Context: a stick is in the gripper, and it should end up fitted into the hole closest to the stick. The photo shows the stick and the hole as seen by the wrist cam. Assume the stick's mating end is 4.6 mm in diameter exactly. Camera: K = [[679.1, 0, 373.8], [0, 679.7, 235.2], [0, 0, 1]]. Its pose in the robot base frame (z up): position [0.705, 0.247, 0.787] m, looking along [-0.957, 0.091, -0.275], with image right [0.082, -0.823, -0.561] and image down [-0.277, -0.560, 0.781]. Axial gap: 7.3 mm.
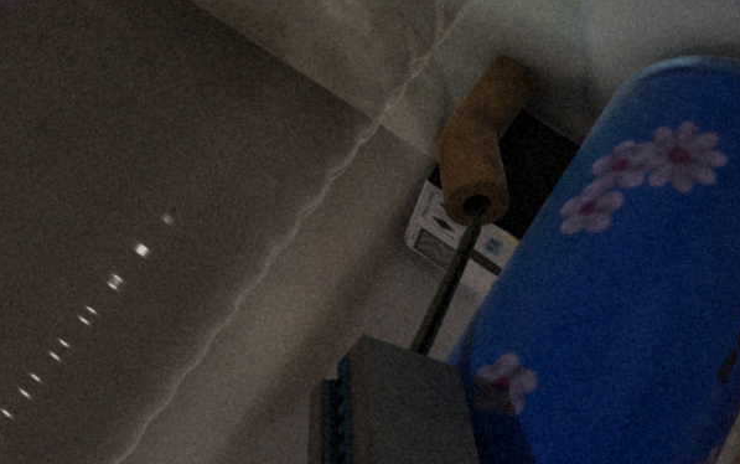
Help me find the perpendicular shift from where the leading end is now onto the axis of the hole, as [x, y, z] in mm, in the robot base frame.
[-5.2, -1.5, 2.1]
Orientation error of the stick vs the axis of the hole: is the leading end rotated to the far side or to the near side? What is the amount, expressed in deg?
far side, 24°
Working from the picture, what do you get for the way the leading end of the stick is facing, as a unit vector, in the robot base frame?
[-0.65, 0.06, -0.76]
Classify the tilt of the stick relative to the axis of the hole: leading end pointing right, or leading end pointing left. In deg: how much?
right, 15°
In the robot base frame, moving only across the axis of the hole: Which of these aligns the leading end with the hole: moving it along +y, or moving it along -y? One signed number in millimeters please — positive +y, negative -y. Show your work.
Move right ≈ -1.7 mm, along [0.28, -0.72, -0.63]
Move to the far side ≈ 5.5 mm, along [-0.85, -0.49, 0.18]
y: -1.7 × -0.72 + 5.5 × -0.49 = -1.5 mm
So: -1.5
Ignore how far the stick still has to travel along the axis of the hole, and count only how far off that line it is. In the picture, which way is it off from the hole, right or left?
right
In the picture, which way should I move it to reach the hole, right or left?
left
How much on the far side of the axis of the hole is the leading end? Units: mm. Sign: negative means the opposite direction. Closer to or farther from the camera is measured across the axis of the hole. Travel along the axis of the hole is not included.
-5.5
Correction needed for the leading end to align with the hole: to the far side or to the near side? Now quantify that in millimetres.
far side, 5.5 mm
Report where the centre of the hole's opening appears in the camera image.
(477, 205)
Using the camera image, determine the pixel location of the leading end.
(483, 208)
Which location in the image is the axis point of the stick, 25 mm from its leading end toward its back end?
(467, 244)
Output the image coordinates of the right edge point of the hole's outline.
(492, 202)
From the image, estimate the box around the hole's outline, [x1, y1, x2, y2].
[462, 194, 491, 215]
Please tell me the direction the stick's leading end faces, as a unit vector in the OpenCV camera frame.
[0.32, -0.45, 0.84]
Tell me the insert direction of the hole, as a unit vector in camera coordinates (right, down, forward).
[-0.02, -0.74, 0.67]
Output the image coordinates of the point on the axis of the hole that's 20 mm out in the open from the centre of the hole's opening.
(484, 250)
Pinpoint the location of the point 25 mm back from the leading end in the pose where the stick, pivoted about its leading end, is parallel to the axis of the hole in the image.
(493, 268)
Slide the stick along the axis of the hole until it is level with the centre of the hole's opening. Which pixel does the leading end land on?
(480, 192)
